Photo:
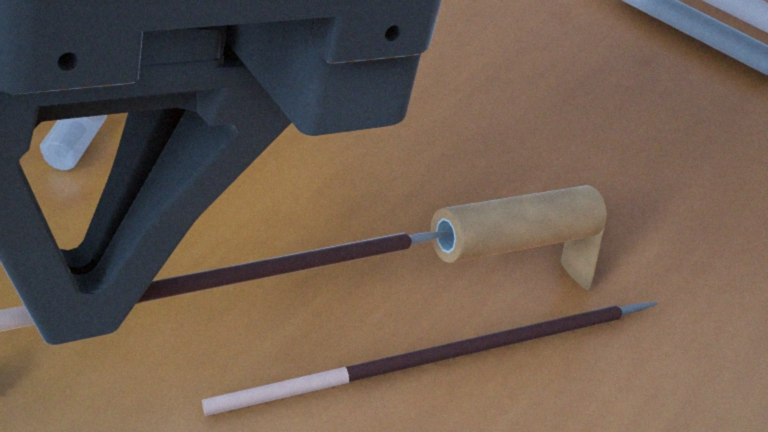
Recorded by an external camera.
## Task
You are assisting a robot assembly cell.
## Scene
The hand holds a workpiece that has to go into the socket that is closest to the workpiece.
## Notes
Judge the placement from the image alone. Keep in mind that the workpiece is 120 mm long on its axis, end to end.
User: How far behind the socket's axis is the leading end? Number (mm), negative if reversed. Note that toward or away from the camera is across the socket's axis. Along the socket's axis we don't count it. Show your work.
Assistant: Leading end at x=448, y=232, socket at x=445, y=235
Gap along the axis ≈ 0.6 mm
Pushed straight in, it lands at x=450, y=232
Its miss has a component of 4.9 px toward the viewer
Scale that way ≈ 2.36 px/mm
Offset = 4.9 / 2.36 = 2.1 mm
Answer: -2.1
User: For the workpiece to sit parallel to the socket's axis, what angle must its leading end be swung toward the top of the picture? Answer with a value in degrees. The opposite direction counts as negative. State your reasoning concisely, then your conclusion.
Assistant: Leading end at x=448, y=232
50 mm back along its center line: x=257, y=270
If it were straight, that would be at x=255, y=265
The difference has a component of 4.7 px toward the bottom of the picture
At about 4.7 px/mm, that's 4.7 / 4.7 = 1.0 mm
Its rear end leans asin(1.0 / 50) = 1° that way, so its leading end points toward the top of the picture
Answer: -1
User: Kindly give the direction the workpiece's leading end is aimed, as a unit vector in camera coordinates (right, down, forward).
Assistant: [0.84, -0.15, 0.52]
